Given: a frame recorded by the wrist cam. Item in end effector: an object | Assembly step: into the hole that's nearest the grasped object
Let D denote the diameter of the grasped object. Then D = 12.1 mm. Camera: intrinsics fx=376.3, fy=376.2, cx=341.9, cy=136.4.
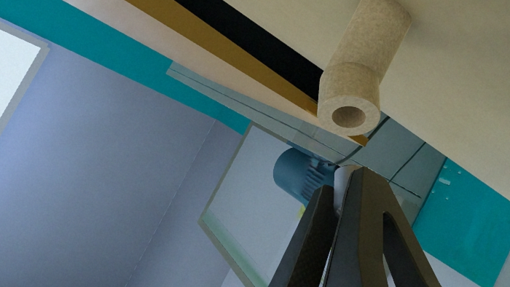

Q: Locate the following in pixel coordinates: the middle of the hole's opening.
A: (348, 117)
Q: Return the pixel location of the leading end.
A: (352, 172)
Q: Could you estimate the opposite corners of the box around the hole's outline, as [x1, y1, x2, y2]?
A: [331, 106, 365, 127]
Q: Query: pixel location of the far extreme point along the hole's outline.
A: (348, 128)
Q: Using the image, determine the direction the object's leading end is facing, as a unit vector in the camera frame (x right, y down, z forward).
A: [0.01, -0.81, 0.58]
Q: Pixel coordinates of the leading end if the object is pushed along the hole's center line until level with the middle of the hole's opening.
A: (352, 110)
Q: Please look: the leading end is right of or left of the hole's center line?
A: right
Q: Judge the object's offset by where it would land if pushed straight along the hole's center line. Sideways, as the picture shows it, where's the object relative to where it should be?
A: Too far right
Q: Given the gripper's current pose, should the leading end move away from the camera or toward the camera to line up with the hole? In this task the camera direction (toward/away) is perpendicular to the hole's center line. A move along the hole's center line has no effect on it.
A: away
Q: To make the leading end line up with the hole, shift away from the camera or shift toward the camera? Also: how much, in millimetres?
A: 4.1 mm away
